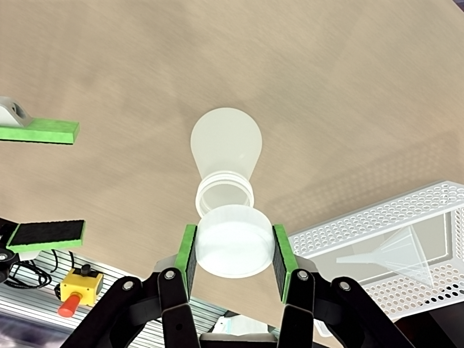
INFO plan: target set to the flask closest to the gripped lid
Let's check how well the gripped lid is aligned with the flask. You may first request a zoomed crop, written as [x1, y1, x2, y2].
[150, 140, 290, 280]
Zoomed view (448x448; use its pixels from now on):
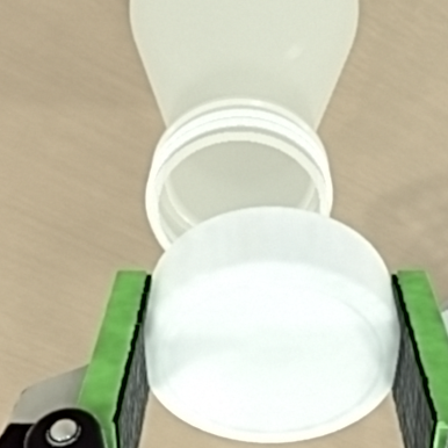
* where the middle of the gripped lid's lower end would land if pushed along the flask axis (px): (268, 236)
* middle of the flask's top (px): (240, 212)
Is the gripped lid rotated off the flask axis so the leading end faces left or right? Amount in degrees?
right, 1 degree
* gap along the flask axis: 23.3 mm
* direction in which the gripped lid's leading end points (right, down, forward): [0.00, -0.52, 0.85]
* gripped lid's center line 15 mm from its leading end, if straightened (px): (272, 346)
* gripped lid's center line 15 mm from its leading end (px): (271, 351)
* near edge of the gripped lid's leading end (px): (270, 203)
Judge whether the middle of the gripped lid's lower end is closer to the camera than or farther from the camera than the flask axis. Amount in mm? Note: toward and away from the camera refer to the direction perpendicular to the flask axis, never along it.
farther, 7.3 mm
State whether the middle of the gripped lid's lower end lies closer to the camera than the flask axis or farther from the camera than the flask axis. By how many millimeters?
farther, 7.3 mm
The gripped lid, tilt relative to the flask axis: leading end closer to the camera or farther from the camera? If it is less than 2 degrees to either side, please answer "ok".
closer
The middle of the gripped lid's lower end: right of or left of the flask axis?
right
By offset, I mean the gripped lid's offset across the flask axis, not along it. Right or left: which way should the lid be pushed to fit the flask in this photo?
It should be pushed to the left.
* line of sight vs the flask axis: 34 degrees
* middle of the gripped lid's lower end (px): (270, 297)
